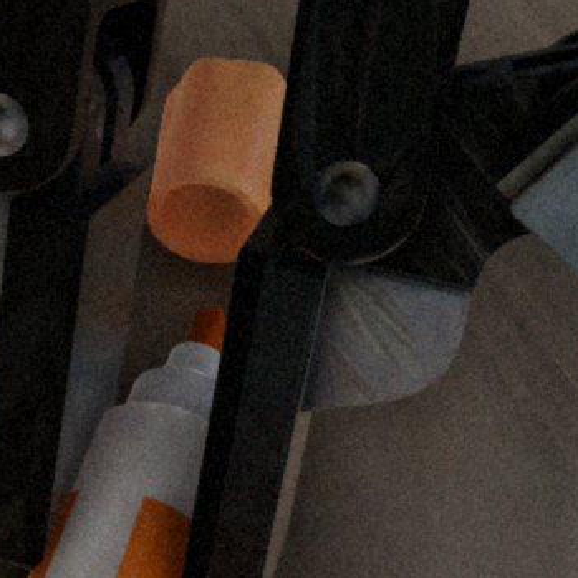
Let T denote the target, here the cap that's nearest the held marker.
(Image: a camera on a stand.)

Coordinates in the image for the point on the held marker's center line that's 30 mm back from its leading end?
[139, 527]
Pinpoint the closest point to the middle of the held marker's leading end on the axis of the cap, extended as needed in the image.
[177, 322]
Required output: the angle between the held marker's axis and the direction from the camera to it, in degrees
50.7°
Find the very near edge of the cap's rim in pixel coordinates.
[212, 187]
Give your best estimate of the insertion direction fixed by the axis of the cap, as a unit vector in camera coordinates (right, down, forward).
[0.23, -0.77, 0.59]
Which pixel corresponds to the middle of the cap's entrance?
[204, 222]
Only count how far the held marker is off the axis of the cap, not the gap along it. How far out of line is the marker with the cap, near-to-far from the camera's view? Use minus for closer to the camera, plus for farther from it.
-2.7 mm
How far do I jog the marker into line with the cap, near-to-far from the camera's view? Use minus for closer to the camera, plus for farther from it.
+2.7 mm
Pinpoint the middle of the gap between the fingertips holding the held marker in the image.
[136, 544]
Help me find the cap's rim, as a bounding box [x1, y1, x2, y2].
[156, 185, 253, 256]
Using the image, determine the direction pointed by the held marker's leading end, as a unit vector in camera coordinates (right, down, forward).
[0.31, -0.76, 0.58]
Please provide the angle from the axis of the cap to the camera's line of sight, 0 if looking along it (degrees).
45.7°
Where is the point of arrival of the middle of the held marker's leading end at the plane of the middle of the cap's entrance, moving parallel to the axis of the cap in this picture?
[239, 215]
